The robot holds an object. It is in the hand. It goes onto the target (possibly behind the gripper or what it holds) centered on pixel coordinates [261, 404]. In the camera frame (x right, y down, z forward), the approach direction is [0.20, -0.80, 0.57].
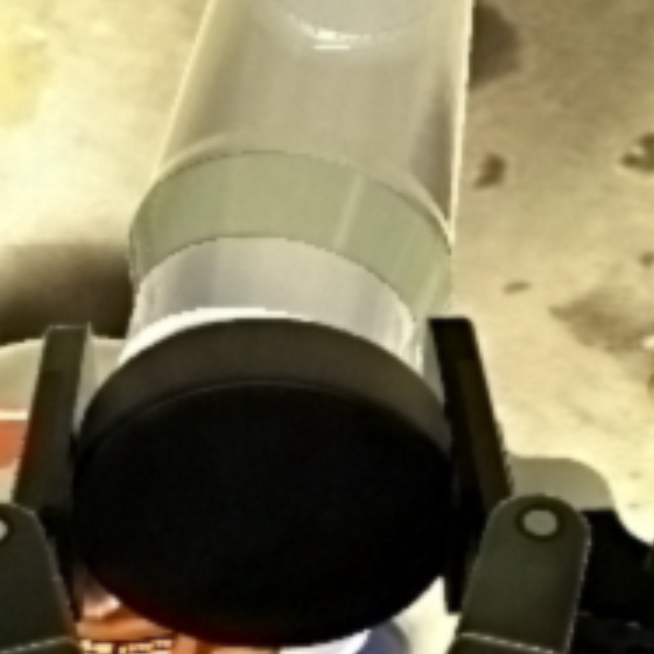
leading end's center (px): (266, 466)
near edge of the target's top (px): (280, 310)
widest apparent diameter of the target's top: 298 px
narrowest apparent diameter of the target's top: 173 px
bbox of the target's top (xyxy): [117, 307, 410, 486]
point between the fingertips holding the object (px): (263, 363)
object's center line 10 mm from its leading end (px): (264, 521)
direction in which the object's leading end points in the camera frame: [0.06, -0.66, 0.75]
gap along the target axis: 9.5 mm
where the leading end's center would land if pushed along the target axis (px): (277, 408)

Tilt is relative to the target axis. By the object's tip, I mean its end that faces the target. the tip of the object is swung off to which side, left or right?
left

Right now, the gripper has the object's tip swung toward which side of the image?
Left

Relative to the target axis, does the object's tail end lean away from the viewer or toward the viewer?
toward

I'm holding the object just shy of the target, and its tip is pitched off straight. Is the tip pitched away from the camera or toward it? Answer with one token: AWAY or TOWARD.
AWAY
